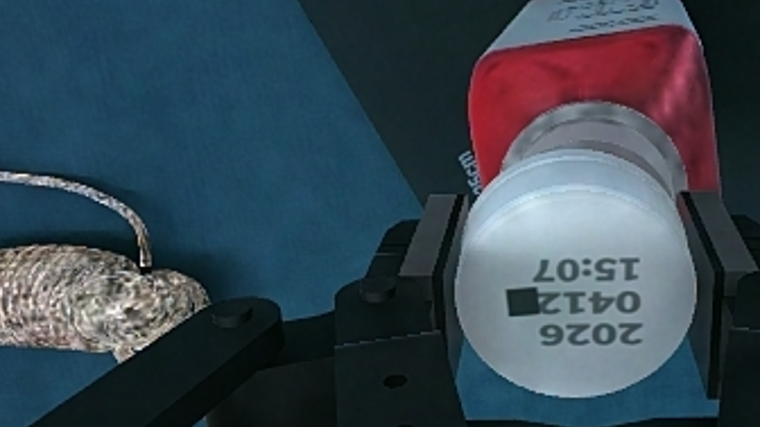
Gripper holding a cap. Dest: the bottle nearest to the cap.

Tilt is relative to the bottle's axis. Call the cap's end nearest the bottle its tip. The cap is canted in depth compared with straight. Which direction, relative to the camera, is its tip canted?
Toward the camera
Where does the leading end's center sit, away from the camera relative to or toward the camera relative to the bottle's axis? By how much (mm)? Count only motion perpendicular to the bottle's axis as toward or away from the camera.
away, 1 mm
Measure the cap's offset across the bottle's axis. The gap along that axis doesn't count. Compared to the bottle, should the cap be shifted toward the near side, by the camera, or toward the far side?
Toward the near side, 1 mm.
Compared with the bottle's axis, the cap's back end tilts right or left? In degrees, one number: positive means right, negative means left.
+5.7
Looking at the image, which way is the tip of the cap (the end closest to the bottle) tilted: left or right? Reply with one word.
left
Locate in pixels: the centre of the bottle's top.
(588, 224)
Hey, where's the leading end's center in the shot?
(573, 253)
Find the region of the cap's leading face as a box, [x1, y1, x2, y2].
[461, 148, 685, 348]
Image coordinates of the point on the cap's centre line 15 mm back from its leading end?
(575, 294)
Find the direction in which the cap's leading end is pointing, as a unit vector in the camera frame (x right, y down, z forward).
[0.00, -0.38, 0.92]
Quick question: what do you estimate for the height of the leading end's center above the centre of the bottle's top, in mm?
12 mm
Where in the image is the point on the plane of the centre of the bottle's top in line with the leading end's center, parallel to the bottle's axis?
(577, 227)
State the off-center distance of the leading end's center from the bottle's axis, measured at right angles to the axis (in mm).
2 mm
